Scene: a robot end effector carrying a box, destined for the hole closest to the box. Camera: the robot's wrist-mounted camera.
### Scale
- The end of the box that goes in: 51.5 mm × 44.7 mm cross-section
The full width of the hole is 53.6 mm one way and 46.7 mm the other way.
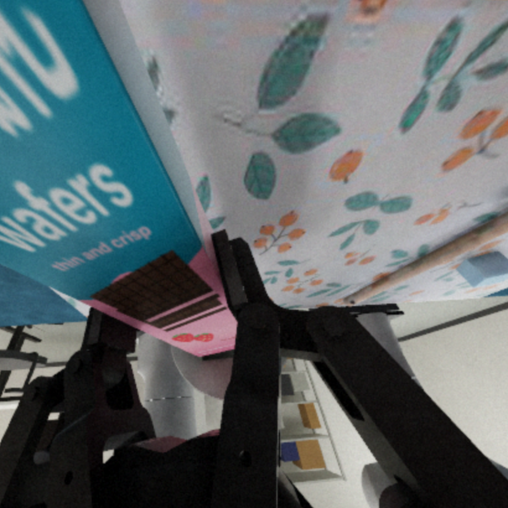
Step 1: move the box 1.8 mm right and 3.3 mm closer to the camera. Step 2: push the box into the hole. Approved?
No. Tilt the box's tail end 9 degrees right, pivoting on its leading end. Twist it 5 degrees clockwise, as seen from its tail end. Then make that move, and guide it straight in.
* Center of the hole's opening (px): (226, 331)
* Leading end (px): (222, 325)
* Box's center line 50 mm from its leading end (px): (204, 305)
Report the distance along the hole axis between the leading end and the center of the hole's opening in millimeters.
Hard to tell from this far: roughly 0 to 15 mm. A closer look would help.
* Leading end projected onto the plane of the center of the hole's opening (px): (223, 328)
